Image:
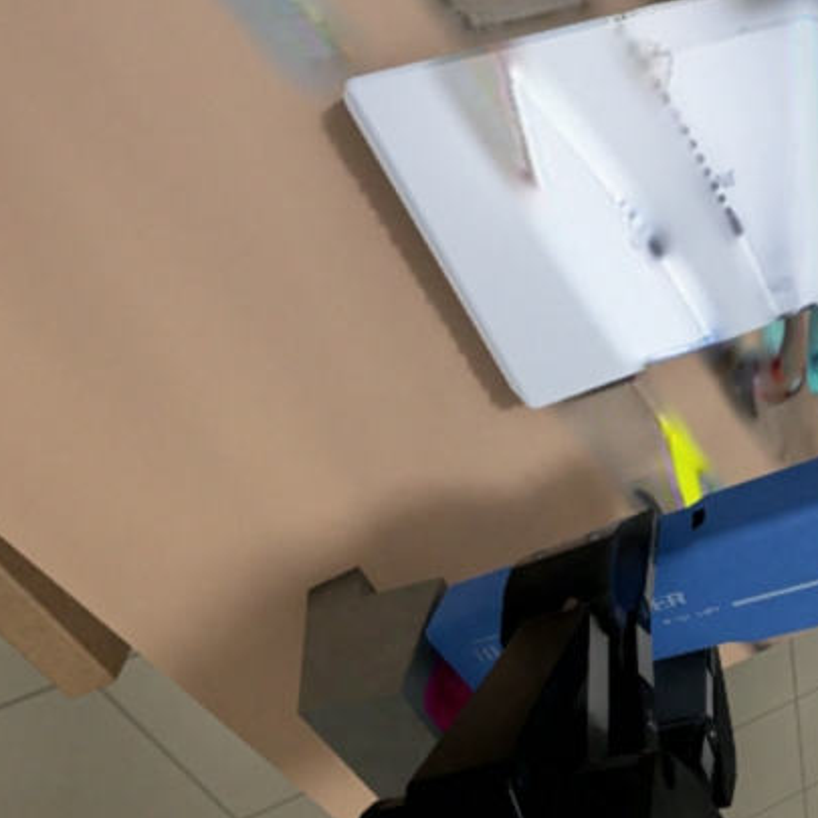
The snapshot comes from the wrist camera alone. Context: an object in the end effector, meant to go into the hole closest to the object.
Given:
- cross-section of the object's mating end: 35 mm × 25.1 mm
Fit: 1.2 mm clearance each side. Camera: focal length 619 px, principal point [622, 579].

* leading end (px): [463, 644]
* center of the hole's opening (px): [463, 708]
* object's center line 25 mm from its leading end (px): [525, 626]
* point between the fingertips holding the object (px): [641, 586]
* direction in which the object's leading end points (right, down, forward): [-0.90, 0.26, 0.36]
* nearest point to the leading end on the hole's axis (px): [477, 706]
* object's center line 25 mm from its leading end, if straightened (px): [532, 628]

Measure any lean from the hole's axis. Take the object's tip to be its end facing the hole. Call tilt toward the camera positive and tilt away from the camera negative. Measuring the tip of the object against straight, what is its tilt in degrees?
-10°

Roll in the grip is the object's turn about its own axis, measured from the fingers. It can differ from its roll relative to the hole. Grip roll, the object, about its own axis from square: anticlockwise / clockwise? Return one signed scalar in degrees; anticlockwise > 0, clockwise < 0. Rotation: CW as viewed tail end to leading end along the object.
0

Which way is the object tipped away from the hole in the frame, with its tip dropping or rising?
dropping

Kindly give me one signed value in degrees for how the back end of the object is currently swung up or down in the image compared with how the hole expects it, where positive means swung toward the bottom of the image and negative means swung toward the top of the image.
-2°

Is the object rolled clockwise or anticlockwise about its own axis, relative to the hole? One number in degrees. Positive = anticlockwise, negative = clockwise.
-1
